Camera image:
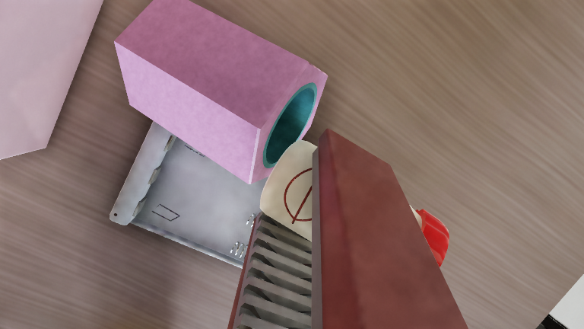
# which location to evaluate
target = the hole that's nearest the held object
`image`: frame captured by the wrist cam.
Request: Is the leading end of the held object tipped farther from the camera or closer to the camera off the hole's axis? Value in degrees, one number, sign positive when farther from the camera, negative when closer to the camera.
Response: -5
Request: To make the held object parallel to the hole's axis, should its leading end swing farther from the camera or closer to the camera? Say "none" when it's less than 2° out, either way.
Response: Farther
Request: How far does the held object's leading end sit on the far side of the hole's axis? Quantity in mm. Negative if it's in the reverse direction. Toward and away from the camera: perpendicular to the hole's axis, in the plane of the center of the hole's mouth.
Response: -0.8
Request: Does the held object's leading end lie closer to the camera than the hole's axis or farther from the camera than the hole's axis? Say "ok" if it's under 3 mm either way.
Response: ok
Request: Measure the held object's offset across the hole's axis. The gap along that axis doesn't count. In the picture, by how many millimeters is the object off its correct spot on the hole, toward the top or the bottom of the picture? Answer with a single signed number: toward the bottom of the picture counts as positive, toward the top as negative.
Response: +12.9 mm
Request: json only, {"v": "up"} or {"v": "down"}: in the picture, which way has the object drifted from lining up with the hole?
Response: {"v": "down"}
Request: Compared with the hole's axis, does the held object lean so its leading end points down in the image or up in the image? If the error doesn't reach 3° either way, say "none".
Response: none
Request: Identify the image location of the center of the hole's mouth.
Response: (291, 127)
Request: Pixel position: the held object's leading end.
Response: (278, 172)
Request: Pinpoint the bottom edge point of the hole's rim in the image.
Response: (269, 164)
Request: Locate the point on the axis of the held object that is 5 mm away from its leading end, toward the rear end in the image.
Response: (293, 181)
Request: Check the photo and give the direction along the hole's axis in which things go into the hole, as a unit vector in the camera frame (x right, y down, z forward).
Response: [-0.83, -0.51, 0.23]
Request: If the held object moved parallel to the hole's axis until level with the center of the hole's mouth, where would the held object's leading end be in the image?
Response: (267, 165)
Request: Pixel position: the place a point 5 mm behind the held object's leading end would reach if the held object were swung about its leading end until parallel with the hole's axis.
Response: (293, 182)
